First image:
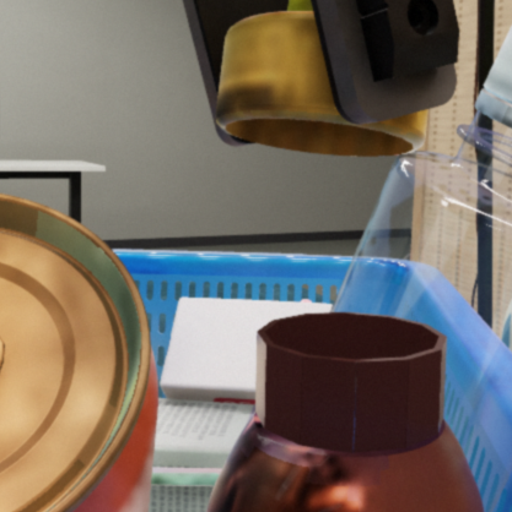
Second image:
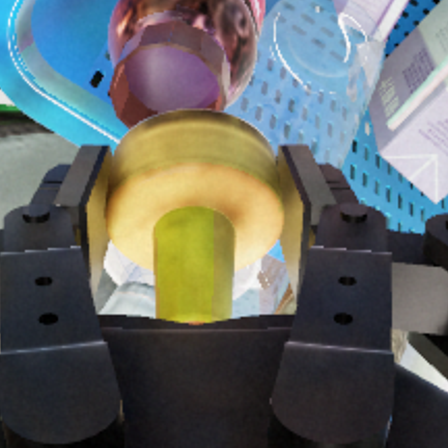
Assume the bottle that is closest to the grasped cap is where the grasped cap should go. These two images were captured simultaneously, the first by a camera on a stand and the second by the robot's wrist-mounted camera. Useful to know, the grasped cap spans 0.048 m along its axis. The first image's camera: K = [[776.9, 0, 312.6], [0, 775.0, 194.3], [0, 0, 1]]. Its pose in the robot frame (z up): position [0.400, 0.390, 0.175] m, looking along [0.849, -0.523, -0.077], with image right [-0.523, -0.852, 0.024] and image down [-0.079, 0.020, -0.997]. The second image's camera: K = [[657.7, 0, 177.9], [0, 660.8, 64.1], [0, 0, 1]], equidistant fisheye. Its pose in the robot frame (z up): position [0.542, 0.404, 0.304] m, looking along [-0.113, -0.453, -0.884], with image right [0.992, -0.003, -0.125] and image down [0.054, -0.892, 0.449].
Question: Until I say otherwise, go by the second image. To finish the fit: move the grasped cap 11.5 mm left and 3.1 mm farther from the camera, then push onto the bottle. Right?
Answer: Not yet. Tilt the grasped cap's rear end 8 degrees left and 8 degrees closer to the camera, pivoting on its leading end. Then make that move, and slide it straight on.
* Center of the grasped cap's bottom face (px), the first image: (319, 139)
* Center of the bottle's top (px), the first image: (351, 333)
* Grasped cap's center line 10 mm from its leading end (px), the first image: (324, 89)
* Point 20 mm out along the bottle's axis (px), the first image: (355, 227)
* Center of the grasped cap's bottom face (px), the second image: (194, 168)
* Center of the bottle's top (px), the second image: (166, 96)
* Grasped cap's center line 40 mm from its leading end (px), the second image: (193, 307)
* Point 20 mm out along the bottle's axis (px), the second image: (156, 133)
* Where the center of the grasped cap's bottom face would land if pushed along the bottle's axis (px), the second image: (207, 96)
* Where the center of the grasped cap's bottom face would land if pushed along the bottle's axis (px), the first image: (314, 320)
